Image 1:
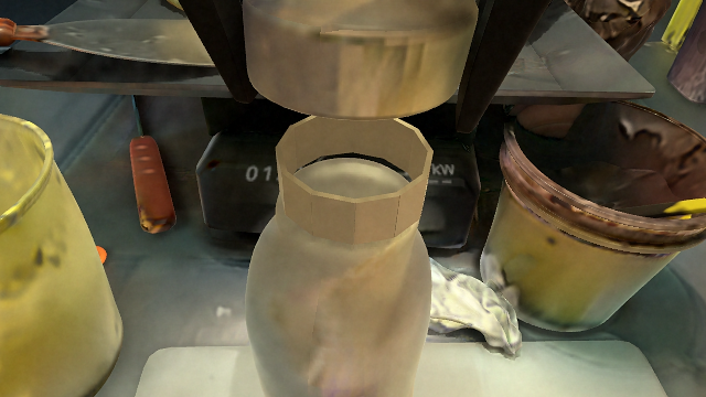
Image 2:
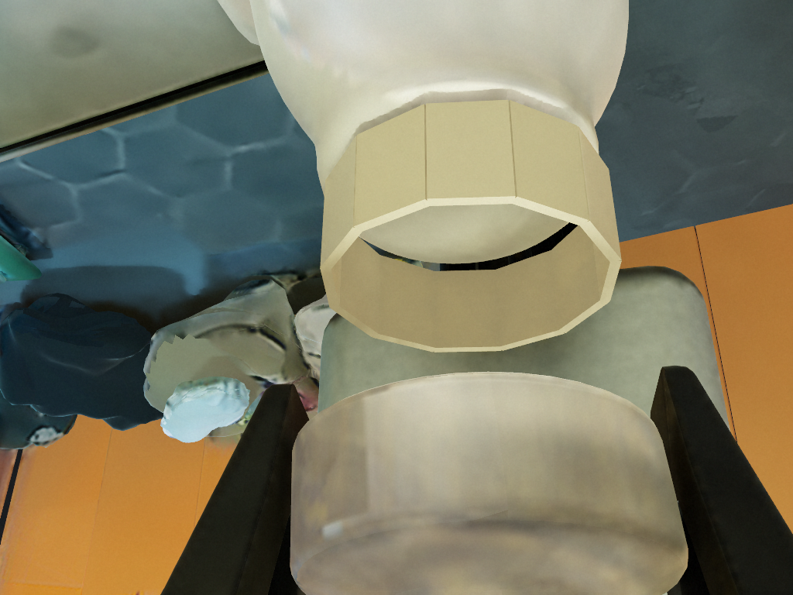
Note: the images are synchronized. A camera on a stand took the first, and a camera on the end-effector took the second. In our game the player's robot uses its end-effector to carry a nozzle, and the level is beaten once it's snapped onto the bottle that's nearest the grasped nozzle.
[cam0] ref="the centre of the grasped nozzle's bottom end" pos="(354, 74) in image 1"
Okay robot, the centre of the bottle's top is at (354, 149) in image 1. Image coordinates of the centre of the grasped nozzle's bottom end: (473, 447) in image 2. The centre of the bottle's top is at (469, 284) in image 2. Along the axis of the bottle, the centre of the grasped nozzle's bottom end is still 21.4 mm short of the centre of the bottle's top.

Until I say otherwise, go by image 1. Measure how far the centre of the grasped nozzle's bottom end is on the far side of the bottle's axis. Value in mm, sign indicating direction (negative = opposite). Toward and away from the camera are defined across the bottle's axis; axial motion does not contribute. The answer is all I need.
-2.6

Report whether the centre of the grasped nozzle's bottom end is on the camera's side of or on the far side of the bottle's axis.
camera's side

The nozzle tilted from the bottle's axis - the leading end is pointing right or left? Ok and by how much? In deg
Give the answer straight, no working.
right, 1°

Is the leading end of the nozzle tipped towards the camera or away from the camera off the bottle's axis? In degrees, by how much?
towards, 1°

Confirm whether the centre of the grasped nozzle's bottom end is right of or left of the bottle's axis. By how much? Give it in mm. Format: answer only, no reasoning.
left, 0.8 mm

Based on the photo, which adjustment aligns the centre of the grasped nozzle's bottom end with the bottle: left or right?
right
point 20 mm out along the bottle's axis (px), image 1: (358, 75)
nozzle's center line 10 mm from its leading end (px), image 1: (356, 27)
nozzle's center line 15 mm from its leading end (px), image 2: (476, 571)
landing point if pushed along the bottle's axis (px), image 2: (468, 295)
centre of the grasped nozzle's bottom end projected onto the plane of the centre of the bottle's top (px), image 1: (351, 155)

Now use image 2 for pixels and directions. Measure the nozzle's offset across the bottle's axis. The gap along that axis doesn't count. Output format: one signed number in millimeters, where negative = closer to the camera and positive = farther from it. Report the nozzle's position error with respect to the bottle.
2.7
